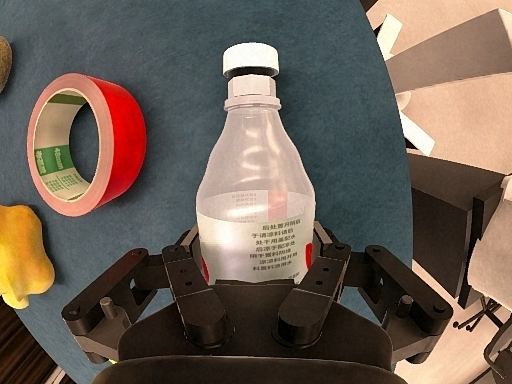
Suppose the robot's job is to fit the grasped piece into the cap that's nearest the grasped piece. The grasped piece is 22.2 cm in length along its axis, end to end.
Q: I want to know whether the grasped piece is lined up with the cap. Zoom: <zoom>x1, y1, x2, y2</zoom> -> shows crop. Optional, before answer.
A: <zoom>100, 20, 310, 230</zoom>
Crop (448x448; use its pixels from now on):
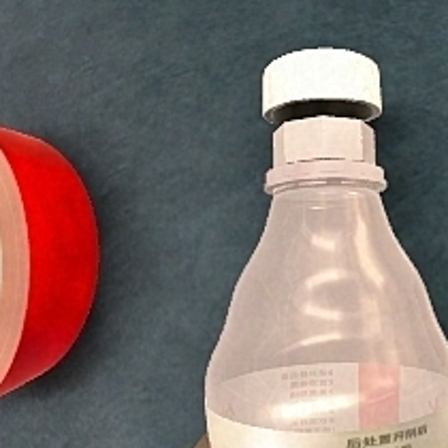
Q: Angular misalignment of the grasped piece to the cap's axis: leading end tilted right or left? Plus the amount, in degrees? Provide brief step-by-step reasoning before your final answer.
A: Leading end at x=323, y=130
50 mm back along its center line: x=329, y=317
If it were straight, that would be at x=329, y=316
The difference has a component of 0.9 px left
At about 3.76 px/mm, that's 0.9 / 3.76 = 0.2 mm
Its back end leans asin(0.2 / 50) = 0° that way
=> 0°
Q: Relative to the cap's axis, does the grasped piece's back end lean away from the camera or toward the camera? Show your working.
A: If it were straight, the grasped piece would be seen about 76° from end-on
It's seen about 74° from end-on
Its back end leans 76 - 74 = 2° toward the camera, so its leading end points away from the camera
=> toward
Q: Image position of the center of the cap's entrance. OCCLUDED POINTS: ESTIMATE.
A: x=322, y=114
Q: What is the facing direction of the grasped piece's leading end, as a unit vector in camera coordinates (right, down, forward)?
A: [-0.03, -0.98, -0.21]
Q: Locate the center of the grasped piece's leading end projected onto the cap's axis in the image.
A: x=323, y=133
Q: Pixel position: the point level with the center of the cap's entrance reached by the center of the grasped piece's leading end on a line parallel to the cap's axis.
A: x=322, y=111
